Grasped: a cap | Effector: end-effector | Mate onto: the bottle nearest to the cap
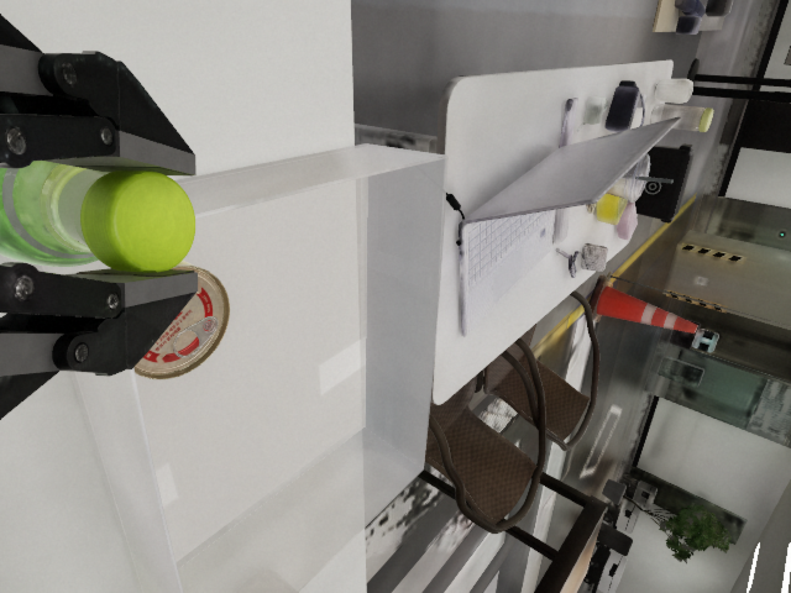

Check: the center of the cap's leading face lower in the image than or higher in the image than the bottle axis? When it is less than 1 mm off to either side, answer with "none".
none

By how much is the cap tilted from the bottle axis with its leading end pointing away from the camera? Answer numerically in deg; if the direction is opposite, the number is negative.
-5.7

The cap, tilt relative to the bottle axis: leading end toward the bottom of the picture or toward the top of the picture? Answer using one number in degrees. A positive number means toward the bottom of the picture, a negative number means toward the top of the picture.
15.1
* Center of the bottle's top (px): (119, 215)
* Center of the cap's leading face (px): (129, 222)
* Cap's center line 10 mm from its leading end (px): (153, 222)
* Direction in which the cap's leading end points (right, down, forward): [-0.90, -0.08, 0.43]
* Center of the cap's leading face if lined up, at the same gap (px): (130, 220)
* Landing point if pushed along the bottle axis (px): (119, 217)
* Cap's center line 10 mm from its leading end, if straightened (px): (146, 229)
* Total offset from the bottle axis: 0.5 mm
